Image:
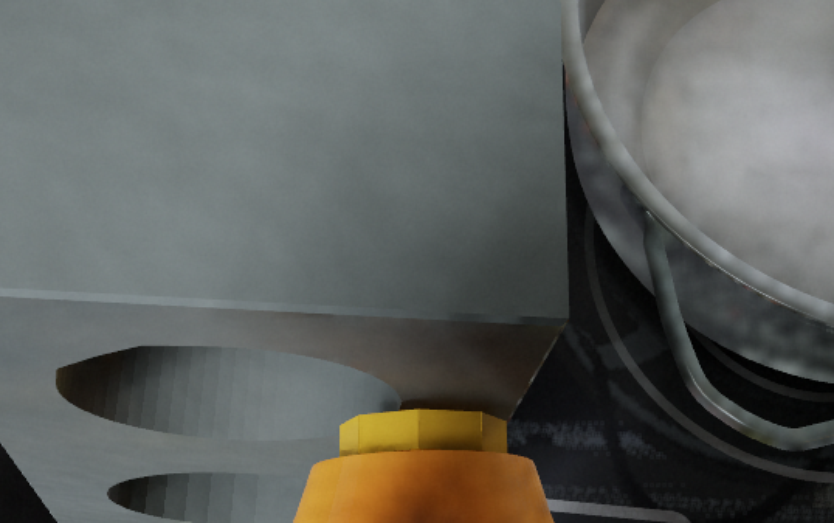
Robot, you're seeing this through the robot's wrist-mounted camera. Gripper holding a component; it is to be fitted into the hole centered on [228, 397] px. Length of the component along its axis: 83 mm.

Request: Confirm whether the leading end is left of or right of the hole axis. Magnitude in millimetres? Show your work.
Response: Leading end at [423, 421], hole at [228, 397]
Gap along the axis ≈ 1.7 mm
Pushed straight in, it lands at [423, 407]
Its miss has a component of 195.3 px right
Scale that way ≈ 8.88 px/mm
Offset = 195.3 / 8.88 = 22.0 mm
Final answer: right, 22.0 mm
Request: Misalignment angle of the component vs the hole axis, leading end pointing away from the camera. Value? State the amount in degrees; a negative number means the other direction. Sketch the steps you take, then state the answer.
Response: If it were straight, the component would be seen about 76° from end-on
It's seen about 81° from end-on
Its back end leans 81 - 76 = 5° farther from the camera, so its leading end points closer to the camera
Final answer: -5
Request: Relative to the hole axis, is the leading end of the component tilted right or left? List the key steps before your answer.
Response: Leading end at [423, 421]
10 mm back along its center line: [422, 515]
If it were straight, that would be at [420, 514]
The difference has a component of 2.5 px right
At about 9.1 px/mm, that's 2.5 / 9.1 = 0.3 mm
Its back end leans asin(0.3 / 10) = 2° that way, so its leading end points left
Final answer: left
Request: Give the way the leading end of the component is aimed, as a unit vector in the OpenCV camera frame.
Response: [0.00, -0.90, 0.43]
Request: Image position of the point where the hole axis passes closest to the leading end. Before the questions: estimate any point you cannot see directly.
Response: [226, 412]
